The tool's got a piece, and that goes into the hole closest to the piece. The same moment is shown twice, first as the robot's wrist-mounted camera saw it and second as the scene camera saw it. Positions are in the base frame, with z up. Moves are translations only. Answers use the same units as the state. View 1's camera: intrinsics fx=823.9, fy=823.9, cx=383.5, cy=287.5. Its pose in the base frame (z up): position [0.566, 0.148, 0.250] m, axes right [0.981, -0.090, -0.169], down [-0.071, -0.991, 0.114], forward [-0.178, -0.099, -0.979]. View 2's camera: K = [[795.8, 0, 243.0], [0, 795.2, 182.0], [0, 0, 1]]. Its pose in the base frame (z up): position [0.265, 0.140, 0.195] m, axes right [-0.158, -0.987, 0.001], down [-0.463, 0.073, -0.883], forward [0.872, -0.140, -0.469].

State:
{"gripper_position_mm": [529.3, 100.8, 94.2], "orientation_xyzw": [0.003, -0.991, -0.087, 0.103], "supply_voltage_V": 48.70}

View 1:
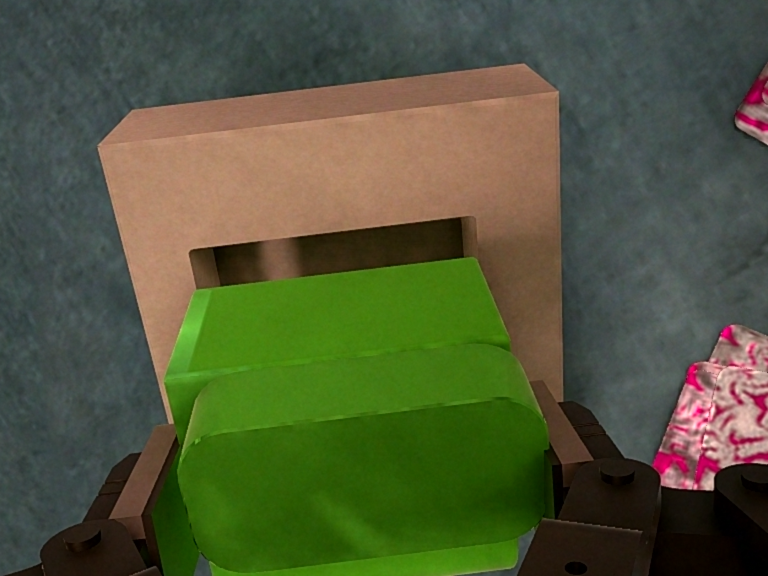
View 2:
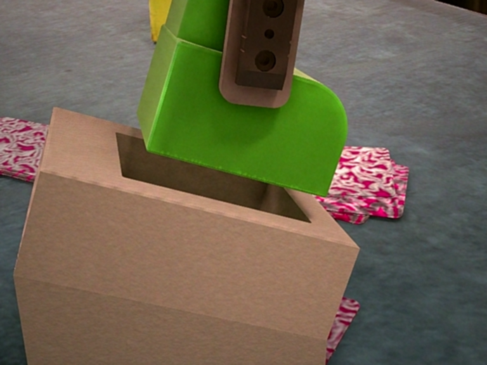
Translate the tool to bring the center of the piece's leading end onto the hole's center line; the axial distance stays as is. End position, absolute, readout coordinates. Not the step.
[529.7, 104.6, 95.5]
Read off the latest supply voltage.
48.70 V
